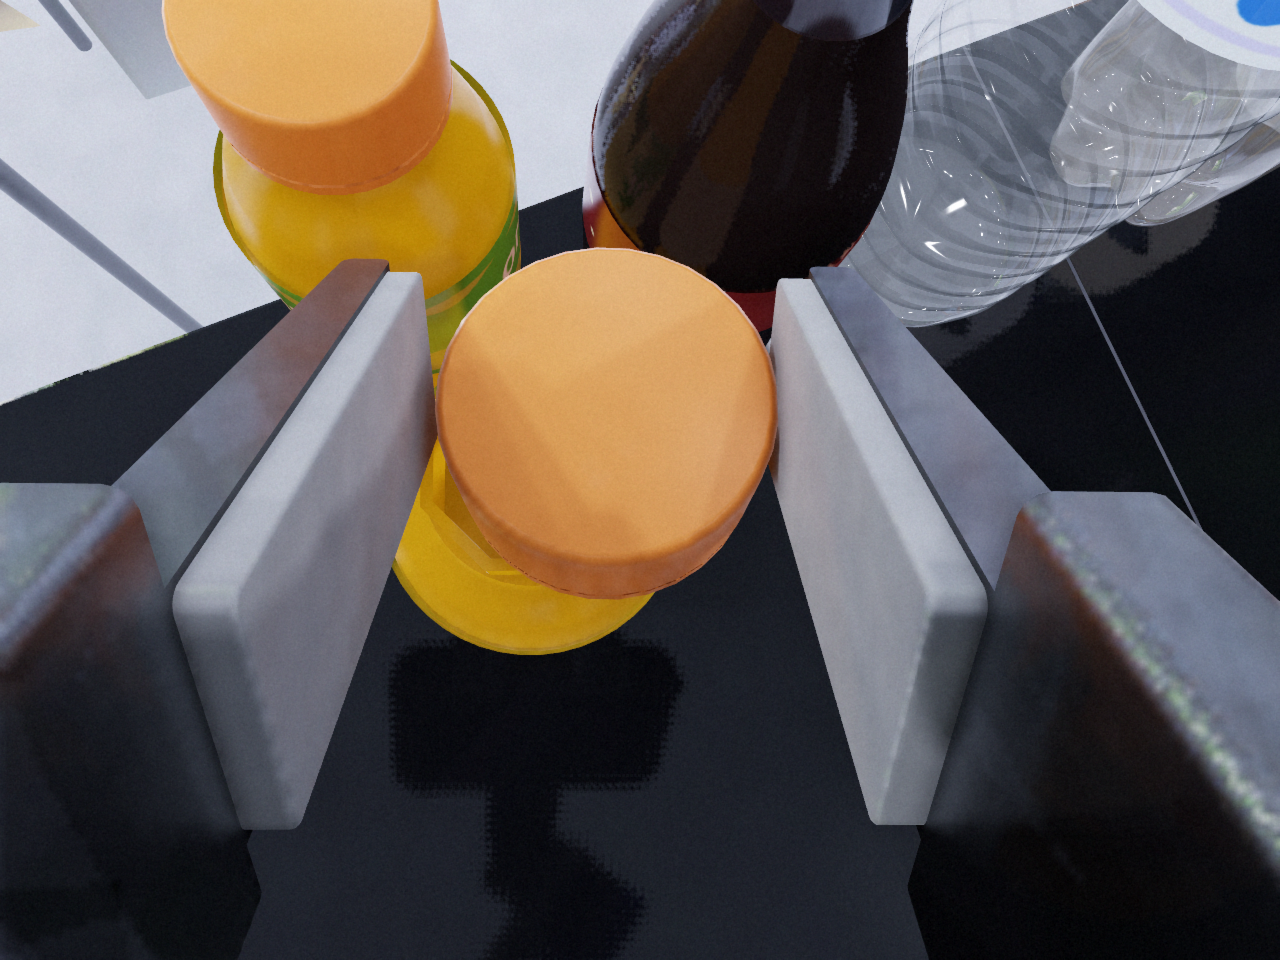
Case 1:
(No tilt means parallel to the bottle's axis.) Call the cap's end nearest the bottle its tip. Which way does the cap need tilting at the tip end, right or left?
Left
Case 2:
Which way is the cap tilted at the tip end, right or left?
Right
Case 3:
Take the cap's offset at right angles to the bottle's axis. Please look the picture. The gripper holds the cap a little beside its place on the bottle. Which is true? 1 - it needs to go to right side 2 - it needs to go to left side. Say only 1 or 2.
2
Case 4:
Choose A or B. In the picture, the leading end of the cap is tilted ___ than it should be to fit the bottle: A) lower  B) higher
A
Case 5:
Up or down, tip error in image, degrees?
Down 8.9°
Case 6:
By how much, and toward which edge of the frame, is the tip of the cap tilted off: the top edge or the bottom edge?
8.9° toward the bottom edge
